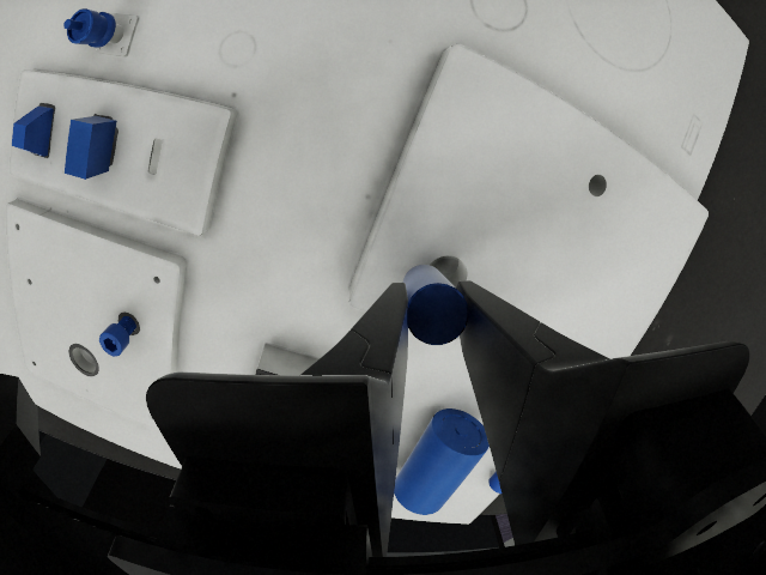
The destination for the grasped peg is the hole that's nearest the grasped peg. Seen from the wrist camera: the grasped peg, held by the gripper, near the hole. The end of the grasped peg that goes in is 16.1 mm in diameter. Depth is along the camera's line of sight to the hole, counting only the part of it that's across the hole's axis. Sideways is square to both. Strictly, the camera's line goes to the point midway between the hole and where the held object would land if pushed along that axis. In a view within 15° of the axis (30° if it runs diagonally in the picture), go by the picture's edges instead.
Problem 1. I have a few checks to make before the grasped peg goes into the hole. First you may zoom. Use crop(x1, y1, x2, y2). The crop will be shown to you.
crop(300, 170, 520, 390)
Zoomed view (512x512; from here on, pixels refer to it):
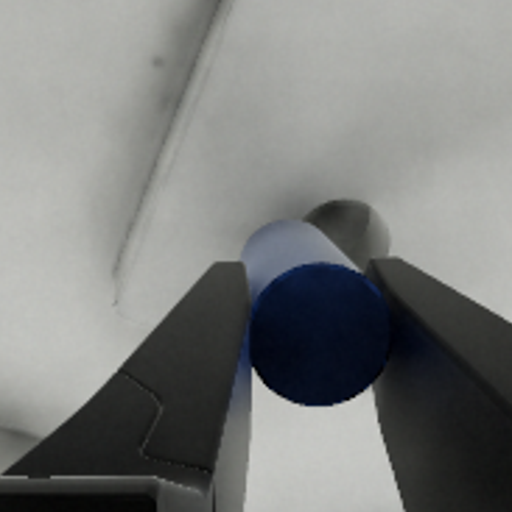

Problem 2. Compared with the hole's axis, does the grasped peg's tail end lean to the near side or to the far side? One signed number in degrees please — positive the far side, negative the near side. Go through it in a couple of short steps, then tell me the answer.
If it were straight, the grasped peg would be seen about 27° from end-on
It's seen about 10° from end-on
Its tail end leans 27 - 10 = 17° to the near side, so its leading end points to the far side
Final answer: -17

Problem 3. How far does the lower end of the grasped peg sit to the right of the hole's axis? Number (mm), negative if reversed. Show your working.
Leading end at [287, 267], hole at [341, 247]
Gap along the axis ≈ 3.2 mm
Pushed straight in, it lands at [284, 259]
Its miss has a component of 56.5 px left
Scale that way ≈ 6.04 px/mm
Offset = 56.5 / 6.04 = 9.4 mm
Final answer: -9.4
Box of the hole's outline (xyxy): [290, 200, 389, 291]
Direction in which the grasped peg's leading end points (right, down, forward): [0.02, -0.15, 0.99]
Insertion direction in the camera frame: [-0.06, -0.44, 0.90]
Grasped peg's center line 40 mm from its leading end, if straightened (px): [337, 407]
